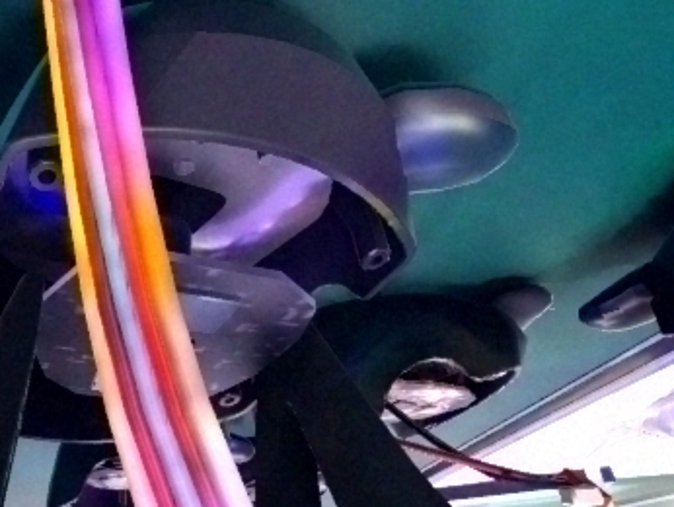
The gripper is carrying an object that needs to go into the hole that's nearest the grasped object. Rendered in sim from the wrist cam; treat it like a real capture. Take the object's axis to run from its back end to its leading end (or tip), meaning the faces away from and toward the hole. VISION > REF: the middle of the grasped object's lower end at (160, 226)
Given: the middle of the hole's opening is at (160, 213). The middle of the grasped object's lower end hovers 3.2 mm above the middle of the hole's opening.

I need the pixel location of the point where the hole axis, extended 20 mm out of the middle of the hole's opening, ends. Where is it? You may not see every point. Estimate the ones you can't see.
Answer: (169, 307)

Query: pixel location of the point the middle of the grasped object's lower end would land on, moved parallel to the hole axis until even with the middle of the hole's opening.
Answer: (159, 212)

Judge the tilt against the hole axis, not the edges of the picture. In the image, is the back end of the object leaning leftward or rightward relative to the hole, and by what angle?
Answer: Leftward, 7°

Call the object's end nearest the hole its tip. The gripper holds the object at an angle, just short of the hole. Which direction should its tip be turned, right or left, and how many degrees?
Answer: Left, 7 degrees

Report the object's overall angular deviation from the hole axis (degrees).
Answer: 7
